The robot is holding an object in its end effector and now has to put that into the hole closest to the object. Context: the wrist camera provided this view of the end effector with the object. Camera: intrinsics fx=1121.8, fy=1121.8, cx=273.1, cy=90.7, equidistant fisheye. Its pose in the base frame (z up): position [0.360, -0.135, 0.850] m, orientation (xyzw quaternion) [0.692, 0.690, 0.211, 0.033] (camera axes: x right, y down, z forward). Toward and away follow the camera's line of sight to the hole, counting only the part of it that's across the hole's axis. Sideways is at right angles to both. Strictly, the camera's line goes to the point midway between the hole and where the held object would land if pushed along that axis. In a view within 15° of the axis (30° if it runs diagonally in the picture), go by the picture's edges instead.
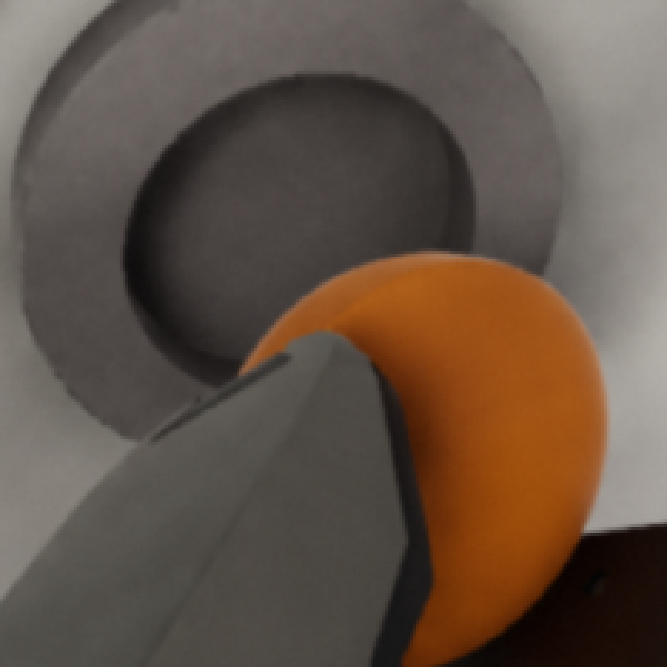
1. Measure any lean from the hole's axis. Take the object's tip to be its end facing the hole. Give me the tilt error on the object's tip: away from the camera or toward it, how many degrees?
Away from the camera, 8°
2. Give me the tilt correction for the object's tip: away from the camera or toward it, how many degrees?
Toward the camera, 8°
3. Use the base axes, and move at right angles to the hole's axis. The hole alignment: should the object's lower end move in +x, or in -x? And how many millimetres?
2 mm -x
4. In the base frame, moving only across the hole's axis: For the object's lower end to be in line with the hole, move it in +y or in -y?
+y
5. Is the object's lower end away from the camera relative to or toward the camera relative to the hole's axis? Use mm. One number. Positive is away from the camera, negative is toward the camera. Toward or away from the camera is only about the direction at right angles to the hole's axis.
+1
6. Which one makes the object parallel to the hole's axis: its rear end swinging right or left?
left
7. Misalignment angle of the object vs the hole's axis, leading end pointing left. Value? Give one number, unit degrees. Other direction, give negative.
+19
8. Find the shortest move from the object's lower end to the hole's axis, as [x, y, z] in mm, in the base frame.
[-1.6, 1.7, 0.0]
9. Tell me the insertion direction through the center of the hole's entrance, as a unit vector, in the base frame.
[0.00, 0.00, -1.00]
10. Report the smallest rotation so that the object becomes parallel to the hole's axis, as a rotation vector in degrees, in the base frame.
[13, 16, 0]
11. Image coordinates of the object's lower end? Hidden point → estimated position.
(391, 450)
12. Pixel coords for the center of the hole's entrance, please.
(306, 247)
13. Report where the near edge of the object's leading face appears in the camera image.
(291, 299)
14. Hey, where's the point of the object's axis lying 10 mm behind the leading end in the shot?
(476, 498)
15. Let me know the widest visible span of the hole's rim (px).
366
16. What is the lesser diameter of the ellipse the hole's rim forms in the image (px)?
309
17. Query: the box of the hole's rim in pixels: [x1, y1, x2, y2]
[124, 73, 476, 398]
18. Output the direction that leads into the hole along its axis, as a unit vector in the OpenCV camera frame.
[-0.25, -0.34, 0.91]
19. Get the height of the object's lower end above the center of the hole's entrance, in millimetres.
28
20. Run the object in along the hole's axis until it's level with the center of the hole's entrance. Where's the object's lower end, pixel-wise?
(288, 264)
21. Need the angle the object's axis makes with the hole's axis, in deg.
21
